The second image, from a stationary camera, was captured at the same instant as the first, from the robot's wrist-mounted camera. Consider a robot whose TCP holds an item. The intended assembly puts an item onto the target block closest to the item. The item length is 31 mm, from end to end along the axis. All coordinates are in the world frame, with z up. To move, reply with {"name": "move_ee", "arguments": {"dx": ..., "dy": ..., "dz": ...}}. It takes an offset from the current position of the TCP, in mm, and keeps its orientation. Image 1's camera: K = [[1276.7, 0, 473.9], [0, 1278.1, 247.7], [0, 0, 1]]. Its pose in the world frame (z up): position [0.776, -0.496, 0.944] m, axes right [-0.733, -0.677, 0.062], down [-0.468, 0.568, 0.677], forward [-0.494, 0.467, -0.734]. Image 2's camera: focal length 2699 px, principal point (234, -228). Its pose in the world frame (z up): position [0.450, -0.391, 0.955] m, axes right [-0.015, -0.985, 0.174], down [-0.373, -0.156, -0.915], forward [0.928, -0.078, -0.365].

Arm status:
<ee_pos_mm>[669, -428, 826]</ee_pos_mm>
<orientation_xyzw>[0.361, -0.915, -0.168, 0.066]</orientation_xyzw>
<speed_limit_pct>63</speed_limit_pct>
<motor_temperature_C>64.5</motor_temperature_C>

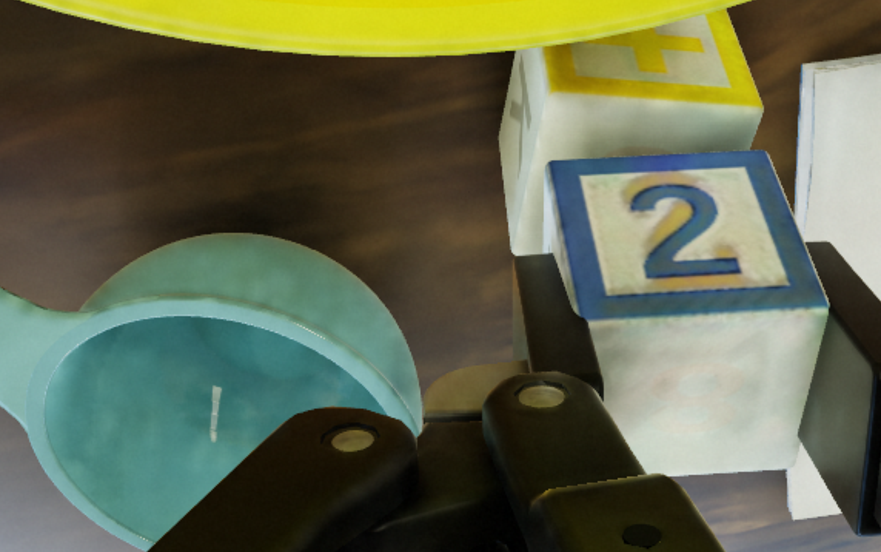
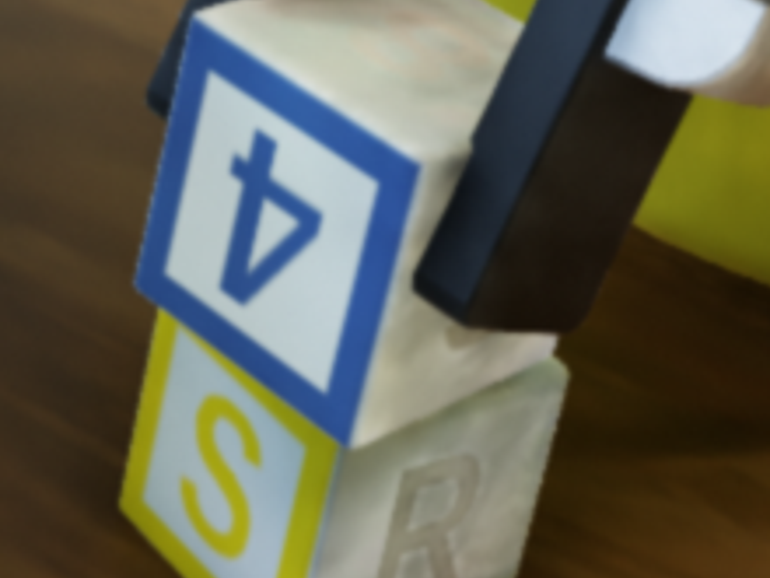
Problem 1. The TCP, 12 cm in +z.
{"name": "move_ee", "arguments": {"dx": 0, "dy": 0, "dz": 120}}
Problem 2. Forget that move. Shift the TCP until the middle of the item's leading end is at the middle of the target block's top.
{"name": "move_ee", "arguments": {"dx": 6, "dy": -3, "dz": -3}}
